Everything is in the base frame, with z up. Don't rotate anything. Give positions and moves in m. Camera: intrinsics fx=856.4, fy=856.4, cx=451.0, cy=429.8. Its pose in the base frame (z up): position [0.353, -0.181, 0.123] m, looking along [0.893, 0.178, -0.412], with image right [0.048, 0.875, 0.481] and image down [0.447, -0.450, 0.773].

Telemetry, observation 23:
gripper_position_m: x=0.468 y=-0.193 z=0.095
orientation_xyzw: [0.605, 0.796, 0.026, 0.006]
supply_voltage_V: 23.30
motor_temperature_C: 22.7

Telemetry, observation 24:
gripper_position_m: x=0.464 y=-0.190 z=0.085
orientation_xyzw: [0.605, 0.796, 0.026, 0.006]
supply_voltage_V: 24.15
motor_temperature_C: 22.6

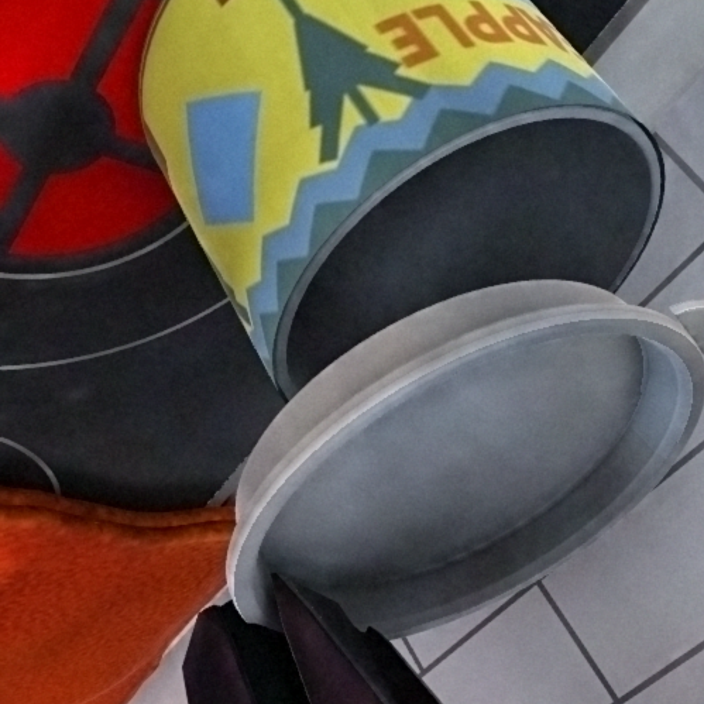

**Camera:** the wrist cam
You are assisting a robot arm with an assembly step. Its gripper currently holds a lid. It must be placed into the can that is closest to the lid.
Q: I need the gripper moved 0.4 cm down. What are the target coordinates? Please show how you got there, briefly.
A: Now at x=0.464 y=-0.190 z=0.085
Move by x=0.000 y=0.000 z=-0.004
x: 0.464 + 0.000 = 0.464
y: -0.190 + 0.000 = -0.190
z: 0.085 - 0.004 = 0.081
Answer: x=0.464 y=-0.190 z=0.081
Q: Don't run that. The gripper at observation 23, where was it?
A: x=0.468 y=-0.193 z=0.095
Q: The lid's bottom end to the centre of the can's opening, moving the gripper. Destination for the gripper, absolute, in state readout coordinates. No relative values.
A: x=0.464 y=-0.175 z=0.066
